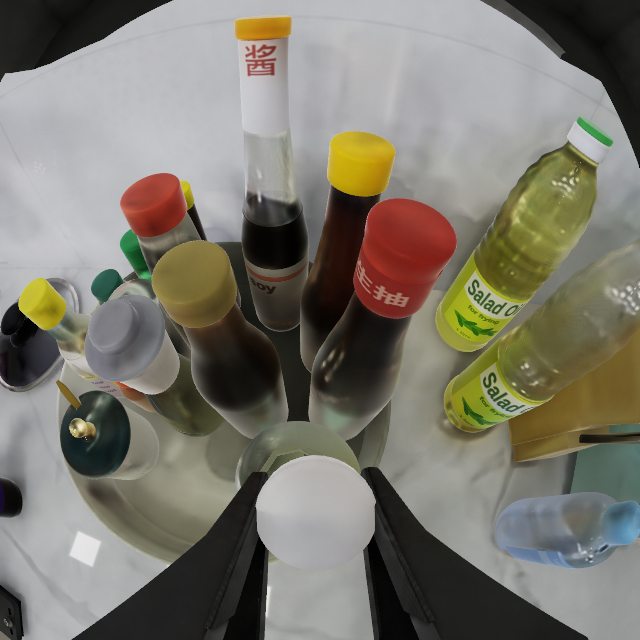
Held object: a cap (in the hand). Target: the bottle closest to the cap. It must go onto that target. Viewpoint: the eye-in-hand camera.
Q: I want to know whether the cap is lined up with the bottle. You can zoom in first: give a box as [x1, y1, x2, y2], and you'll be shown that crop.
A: [190, 390, 390, 590]
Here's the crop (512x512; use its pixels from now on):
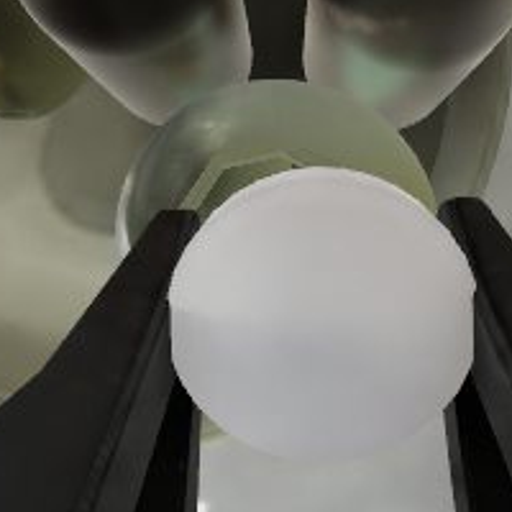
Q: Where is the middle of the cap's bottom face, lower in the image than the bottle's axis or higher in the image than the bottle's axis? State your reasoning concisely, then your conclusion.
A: Leading end at [321, 300], bottle at [268, 229]
Gap along the axis ≈ 23.0 mm
Pushed straight on, it lands at [315, 289]
Its miss has a component of 59.3 px down in the image
Scale that way ≈ 6.92 px/mm
Offset = 59.3 / 6.92 = 8.6 mm
Answer: lower
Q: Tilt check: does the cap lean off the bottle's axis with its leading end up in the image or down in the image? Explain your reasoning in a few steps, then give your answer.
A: Leading end at [321, 300]
10 mm back along its center line: [323, 325]
If it were straight, that would be at [325, 307]
The difference has a component of 18.7 px down in the image
At about 9.56 px/mm, that's 18.7 / 9.56 = 2.0 mm
Its rear end leans asin(2.0 / 10) = 12° that way, so its leading end points up in the image
Answer: up
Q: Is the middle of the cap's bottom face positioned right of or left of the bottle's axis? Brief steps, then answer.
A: Leading end at [321, 300], bottle at [268, 229]
Gap along the axis ≈ 23.0 mm
Pushed straight on, it lands at [315, 289]
Its miss has a component of 48.2 px right
Scale that way ≈ 7.28 px/mm
Offset = 48.2 / 7.28 = 6.6 mm
Answer: right
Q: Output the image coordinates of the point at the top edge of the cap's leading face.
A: [322, 165]
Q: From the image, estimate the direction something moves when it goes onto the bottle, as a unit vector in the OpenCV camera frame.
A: [-0.05, 0.50, 0.86]
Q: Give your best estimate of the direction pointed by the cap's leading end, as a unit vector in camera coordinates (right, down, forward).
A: [-0.03, 0.32, 0.95]
